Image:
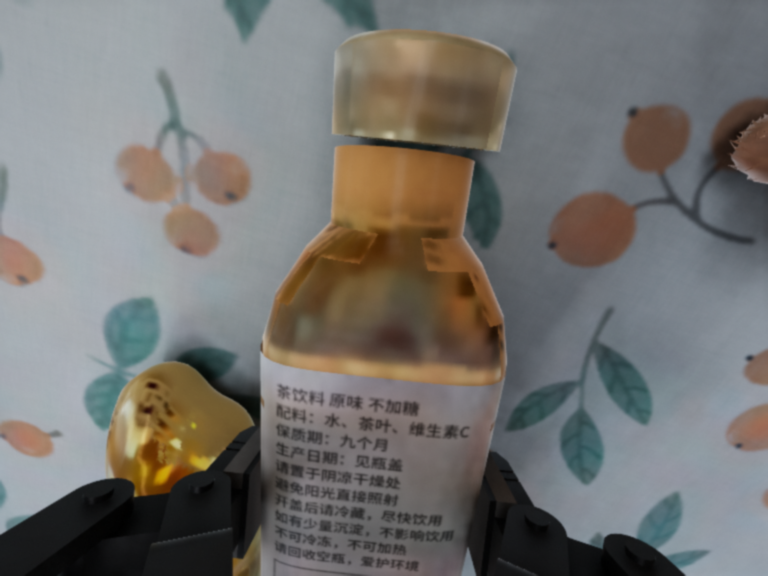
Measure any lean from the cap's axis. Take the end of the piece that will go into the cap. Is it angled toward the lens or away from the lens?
Away from the lens

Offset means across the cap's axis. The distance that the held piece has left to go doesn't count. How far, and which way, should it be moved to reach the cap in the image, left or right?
2.2 mm right

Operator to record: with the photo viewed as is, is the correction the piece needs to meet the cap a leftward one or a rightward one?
Rightward

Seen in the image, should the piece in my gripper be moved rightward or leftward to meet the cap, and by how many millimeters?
Rightward, 2.2 mm
